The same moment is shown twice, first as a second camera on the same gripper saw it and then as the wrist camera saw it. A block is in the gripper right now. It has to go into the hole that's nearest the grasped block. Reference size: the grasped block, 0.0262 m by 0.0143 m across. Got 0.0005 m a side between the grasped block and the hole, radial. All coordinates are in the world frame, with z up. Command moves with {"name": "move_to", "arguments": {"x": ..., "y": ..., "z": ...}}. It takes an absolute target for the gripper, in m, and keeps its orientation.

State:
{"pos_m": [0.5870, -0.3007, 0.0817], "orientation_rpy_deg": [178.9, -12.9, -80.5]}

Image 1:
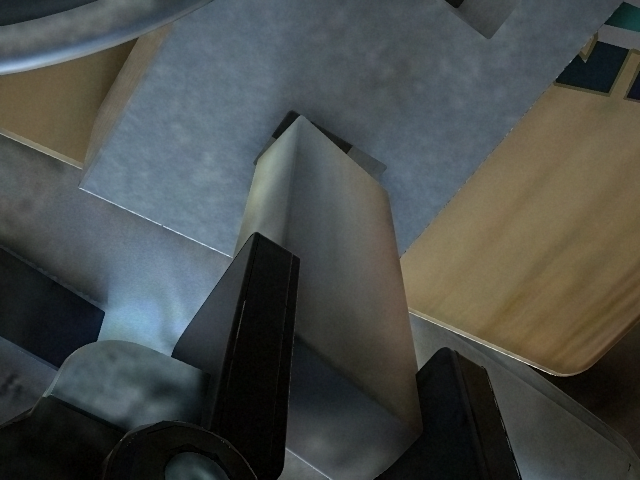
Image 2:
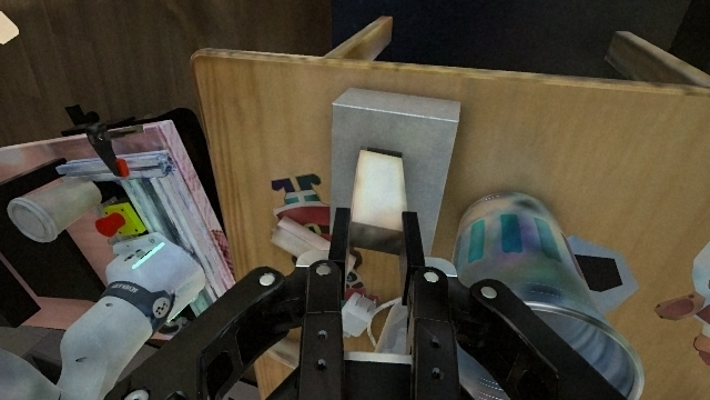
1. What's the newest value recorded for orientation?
[178.9, -12.9, -80.5]
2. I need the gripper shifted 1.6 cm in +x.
{"name": "move_to", "arguments": {"x": 0.6030, "y": -0.3007, "z": 0.0817}}
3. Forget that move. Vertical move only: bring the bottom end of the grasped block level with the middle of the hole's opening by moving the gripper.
{"name": "move_to", "arguments": {"x": 0.5870, "y": -0.3007, "z": 0.0762}}
